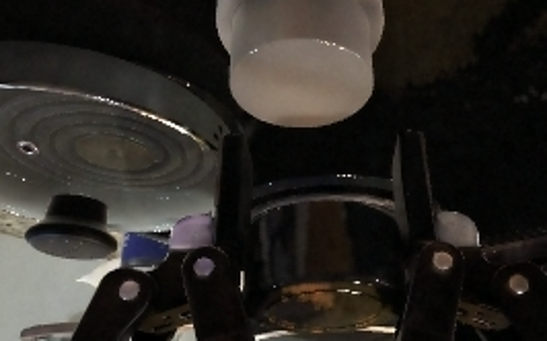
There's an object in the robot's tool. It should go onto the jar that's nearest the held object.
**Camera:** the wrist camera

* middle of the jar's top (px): (301, 89)
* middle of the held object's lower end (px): (322, 240)
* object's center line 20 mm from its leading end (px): (325, 306)
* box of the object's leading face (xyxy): [245, 199, 399, 270]
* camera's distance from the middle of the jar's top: 14.0 cm
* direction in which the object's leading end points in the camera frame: [-0.04, -0.88, 0.48]
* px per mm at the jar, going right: 3.7
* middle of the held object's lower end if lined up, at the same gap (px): (304, 209)
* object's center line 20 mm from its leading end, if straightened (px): (325, 308)
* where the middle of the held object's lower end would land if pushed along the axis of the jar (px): (319, 134)
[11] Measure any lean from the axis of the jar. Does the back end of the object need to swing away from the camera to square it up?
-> Yes
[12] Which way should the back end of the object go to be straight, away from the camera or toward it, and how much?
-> Away from the camera, 8 degrees.
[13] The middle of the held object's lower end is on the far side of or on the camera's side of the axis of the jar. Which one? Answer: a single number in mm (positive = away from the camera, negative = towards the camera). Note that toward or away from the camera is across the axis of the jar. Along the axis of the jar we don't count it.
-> 23.0
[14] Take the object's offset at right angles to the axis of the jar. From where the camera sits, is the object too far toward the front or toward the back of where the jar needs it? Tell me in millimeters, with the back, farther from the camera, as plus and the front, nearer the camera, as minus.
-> +23.0 mm
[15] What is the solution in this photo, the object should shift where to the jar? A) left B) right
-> A
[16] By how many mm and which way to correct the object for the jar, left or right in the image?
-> 4.8 mm left
